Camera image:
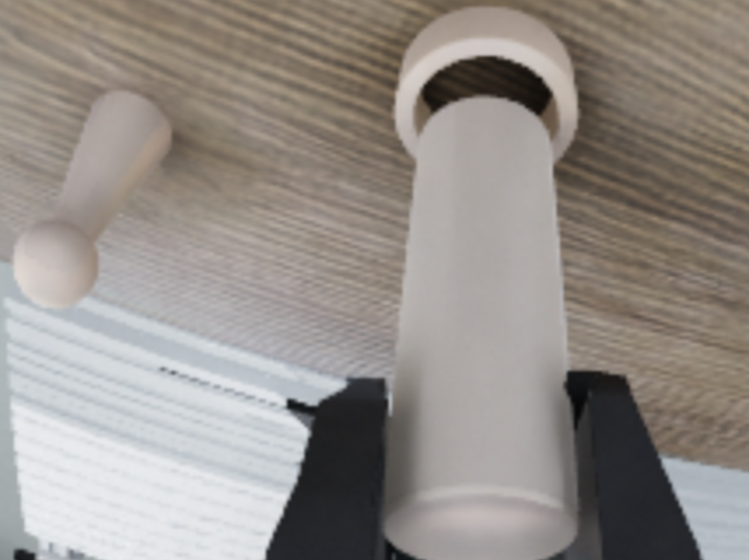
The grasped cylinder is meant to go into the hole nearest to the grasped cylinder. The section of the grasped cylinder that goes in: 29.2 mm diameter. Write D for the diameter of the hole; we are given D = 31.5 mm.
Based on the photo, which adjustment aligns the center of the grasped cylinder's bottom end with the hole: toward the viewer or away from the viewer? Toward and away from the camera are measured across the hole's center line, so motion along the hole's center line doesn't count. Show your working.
Leading end at [484, 149], hole at [486, 118]
Gap along the axis ≈ 3.7 mm
Pushed straight in, it lands at [484, 139]
Its miss has a component of 20.3 px away from the viewer
Scale that way ≈ 3.64 px/mm
Offset = 20.3 / 3.64 = 5.6 mm
=> toward
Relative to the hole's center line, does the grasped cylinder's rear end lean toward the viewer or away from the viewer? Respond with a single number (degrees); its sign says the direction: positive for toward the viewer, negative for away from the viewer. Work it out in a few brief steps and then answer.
Leading end at [484, 149]
50 mm back along its center line: [482, 329]
If it were straight, that would be at [481, 323]
The difference has a component of 6.6 px away from the viewer
At about 3.65 px/mm, that's 6.6 / 3.65 = 1.8 mm
Its rear end leans asin(1.8 / 50) = 2° that way, so its leading end points toward the viewer
=> -2
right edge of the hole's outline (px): [558, 120]
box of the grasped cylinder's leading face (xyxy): [418, 95, 550, 197]
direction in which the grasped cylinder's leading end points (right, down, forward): [0.00, -0.62, 0.79]
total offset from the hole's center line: 5.6 mm
